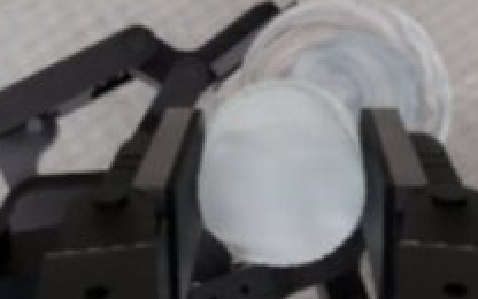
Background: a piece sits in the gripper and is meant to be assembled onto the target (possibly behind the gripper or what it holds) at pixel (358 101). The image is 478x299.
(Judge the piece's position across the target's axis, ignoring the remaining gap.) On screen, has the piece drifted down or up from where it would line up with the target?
Down
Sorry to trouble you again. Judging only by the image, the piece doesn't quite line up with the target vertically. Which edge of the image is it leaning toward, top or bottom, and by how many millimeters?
Bottom, 10 mm
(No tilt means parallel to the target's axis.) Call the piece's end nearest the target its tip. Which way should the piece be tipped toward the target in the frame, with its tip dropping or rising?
dropping
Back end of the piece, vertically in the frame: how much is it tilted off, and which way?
24.6°, down
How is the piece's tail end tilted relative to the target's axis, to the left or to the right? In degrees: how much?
left, 1.3 degrees
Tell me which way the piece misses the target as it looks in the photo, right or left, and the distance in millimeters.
Left, 16 millimeters
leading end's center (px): [282, 152]
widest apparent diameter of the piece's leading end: 156 px
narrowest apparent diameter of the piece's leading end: 142 px
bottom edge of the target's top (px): [359, 162]
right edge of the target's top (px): [418, 101]
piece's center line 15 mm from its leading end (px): [280, 192]
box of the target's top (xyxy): [299, 42, 417, 161]
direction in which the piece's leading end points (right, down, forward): [0.00, -0.29, 0.96]
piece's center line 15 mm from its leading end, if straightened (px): [282, 157]
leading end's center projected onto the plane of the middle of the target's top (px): [282, 148]
